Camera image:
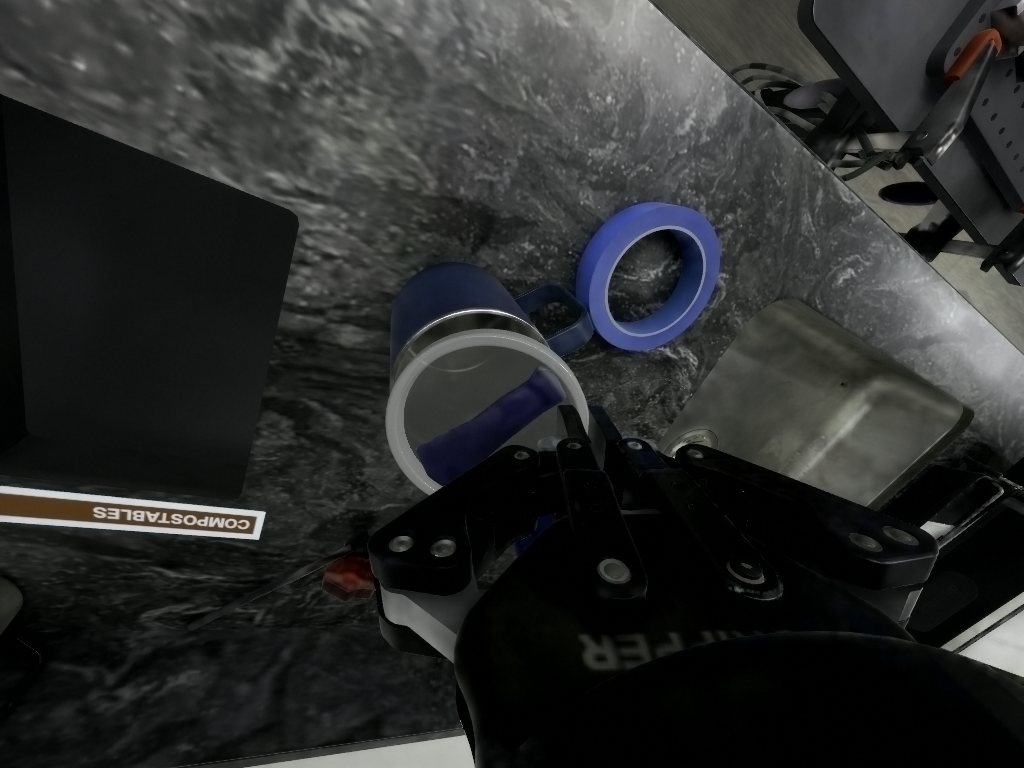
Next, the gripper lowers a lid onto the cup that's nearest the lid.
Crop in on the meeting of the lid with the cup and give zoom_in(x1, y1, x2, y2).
zoom_in(250, 170, 630, 550)
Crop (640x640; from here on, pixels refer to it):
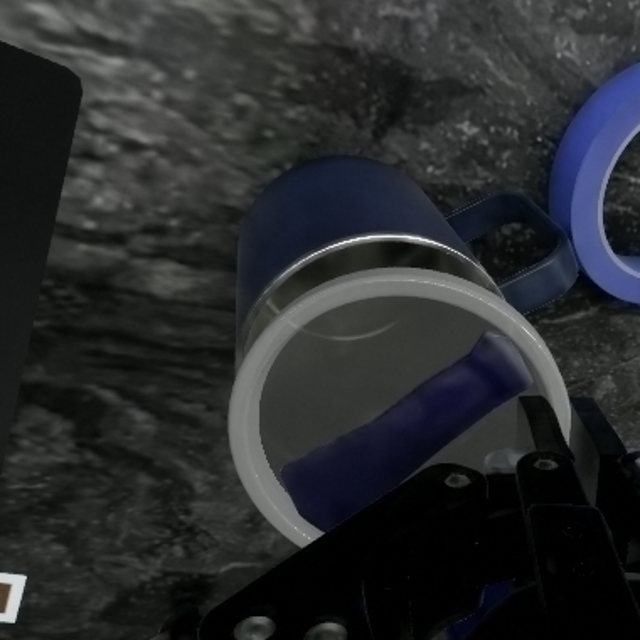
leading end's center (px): [402, 427]
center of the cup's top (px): [383, 370]
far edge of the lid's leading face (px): [439, 555]
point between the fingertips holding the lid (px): [552, 430]
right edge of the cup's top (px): [515, 325]
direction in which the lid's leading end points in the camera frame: [-0.01, -0.39, 0.92]
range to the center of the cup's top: 19.8 cm
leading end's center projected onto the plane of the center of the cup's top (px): [383, 373]
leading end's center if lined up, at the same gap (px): [401, 423]

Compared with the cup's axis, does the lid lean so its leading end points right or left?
right

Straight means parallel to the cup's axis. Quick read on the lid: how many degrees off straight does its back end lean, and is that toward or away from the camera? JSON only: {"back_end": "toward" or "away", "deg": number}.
{"back_end": "toward", "deg": 12}

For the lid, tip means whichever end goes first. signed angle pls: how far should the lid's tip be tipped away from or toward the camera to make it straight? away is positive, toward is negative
-12°

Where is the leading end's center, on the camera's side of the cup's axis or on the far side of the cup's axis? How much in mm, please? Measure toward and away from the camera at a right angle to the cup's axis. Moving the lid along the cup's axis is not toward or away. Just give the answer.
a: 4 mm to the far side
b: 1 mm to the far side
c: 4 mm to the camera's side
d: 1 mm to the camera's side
b

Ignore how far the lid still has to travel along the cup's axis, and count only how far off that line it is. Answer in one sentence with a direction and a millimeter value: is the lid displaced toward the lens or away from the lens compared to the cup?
It is displaced 1 mm away from the lens.
